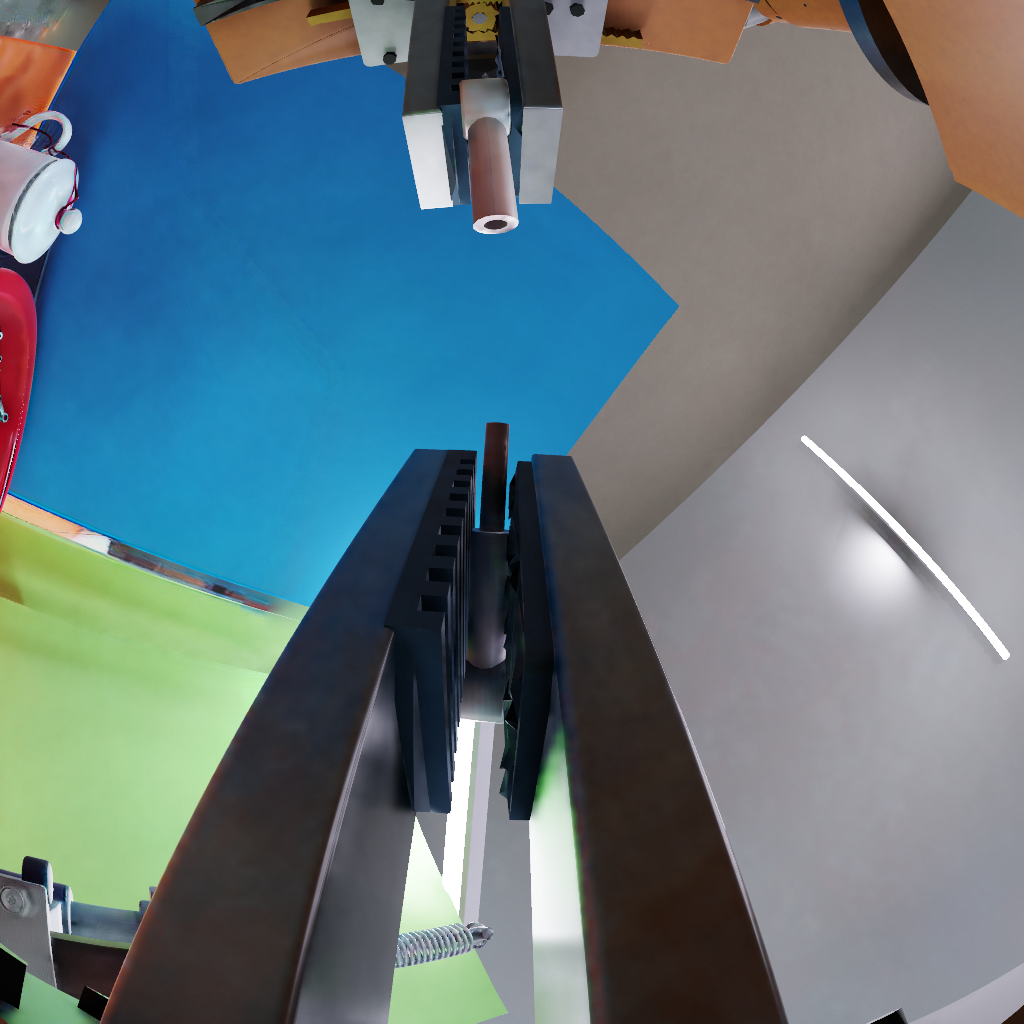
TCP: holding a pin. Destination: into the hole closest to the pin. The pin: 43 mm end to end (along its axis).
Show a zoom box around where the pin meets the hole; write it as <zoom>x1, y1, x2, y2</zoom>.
<zoom>230, 170, 730, 670</zoom>
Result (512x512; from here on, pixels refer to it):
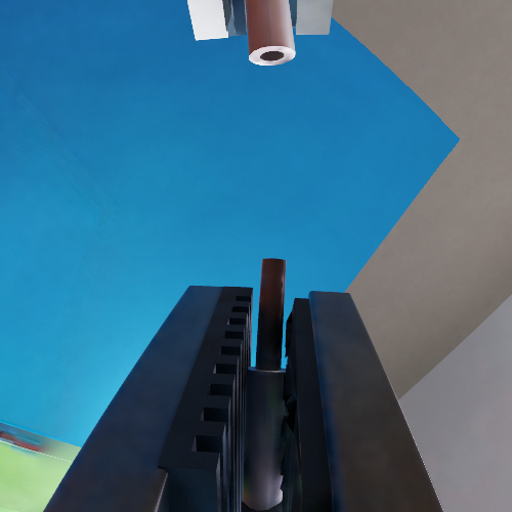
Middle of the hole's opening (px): (272, 55)
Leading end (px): (274, 257)
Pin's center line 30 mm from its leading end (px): (262, 478)
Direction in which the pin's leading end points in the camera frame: [0.06, -1.00, -0.07]
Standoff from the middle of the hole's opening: 28.6 mm
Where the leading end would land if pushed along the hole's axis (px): (266, 62)
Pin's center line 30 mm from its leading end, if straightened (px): (284, 477)
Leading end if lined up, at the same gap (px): (281, 255)

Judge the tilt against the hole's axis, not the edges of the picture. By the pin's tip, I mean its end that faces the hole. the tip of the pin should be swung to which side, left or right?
left

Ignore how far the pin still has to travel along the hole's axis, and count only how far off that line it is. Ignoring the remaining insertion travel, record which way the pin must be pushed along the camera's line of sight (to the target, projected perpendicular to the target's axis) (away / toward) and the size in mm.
Toward, 2.1 mm

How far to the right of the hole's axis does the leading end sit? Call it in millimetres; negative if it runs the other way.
-0.9

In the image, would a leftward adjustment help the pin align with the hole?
No
